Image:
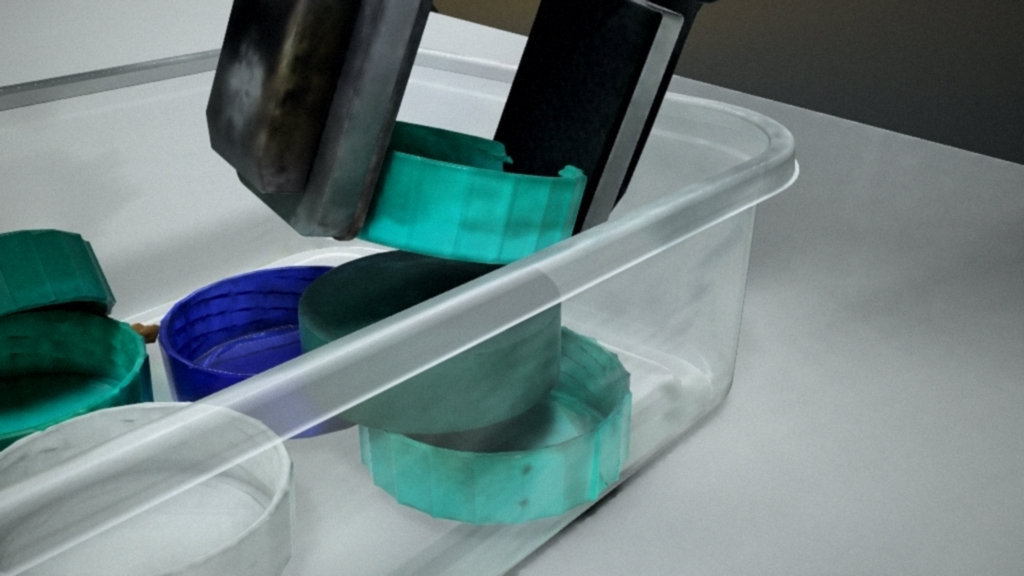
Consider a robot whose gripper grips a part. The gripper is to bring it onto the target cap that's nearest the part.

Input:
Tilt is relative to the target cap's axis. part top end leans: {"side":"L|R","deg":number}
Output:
{"side":"R","deg":13}
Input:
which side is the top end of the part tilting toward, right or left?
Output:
right
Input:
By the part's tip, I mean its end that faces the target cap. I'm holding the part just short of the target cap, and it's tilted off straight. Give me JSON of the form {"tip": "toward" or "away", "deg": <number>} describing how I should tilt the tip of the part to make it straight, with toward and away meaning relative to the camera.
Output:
{"tip": "away", "deg": 10}
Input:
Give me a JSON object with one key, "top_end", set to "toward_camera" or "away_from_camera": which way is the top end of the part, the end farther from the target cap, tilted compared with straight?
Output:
{"top_end": "away_from_camera"}
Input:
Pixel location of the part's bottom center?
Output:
(425, 227)
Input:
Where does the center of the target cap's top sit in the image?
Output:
(430, 296)
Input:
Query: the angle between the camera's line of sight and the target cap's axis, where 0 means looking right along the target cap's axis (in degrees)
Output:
65
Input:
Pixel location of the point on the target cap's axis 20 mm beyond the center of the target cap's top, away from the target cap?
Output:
(426, 163)
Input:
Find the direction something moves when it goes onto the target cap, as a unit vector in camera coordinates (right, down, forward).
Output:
[0.00, 0.91, 0.41]
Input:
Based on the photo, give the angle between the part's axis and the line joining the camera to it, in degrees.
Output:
79
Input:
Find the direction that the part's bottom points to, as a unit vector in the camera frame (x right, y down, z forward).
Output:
[-0.20, 0.95, 0.22]
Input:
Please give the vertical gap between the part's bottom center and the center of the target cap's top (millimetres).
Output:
11
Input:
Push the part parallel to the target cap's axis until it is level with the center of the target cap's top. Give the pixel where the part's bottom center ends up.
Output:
(427, 296)
